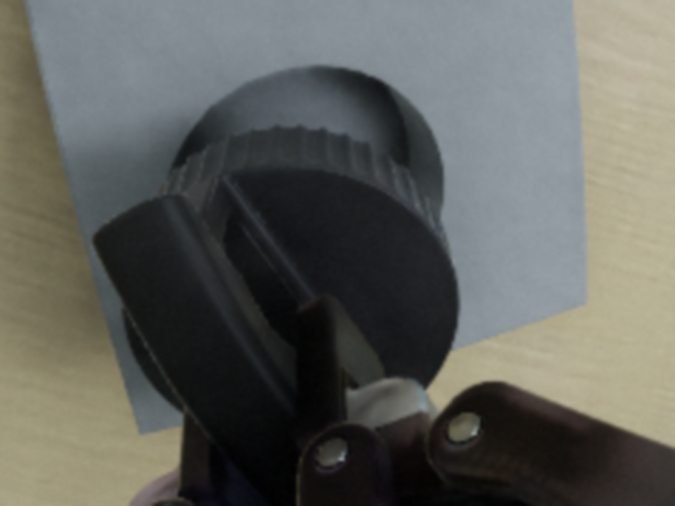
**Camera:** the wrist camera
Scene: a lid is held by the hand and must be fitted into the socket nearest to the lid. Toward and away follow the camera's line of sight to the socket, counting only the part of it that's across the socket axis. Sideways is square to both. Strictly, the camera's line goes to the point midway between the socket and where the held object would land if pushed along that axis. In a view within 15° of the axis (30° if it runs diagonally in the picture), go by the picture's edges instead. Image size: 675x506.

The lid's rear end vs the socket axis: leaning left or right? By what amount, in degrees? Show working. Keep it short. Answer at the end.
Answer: Leading end at (291, 270)
50 mm back along its center line: (289, 409)
If it were straight, that would be at (360, 398)
The difference has a component of 66.1 px left
At about 5.86 px/mm, that's 66.1 / 5.86 = 11.3 mm
Its rear end leans asin(11.3 / 50) = 13° that way, so its leading end points right
=> left, 13 degrees

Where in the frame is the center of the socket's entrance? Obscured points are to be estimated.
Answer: (308, 206)

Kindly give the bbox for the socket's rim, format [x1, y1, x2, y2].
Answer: [162, 65, 443, 332]

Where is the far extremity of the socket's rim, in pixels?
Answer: (369, 310)

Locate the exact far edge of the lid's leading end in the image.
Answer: (357, 383)

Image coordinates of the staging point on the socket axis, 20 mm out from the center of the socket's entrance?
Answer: (331, 240)

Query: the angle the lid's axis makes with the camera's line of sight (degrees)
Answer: 29 degrees

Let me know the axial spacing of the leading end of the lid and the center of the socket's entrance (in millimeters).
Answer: 23.6 mm

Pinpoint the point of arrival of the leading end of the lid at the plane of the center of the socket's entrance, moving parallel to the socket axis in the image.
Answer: (267, 227)
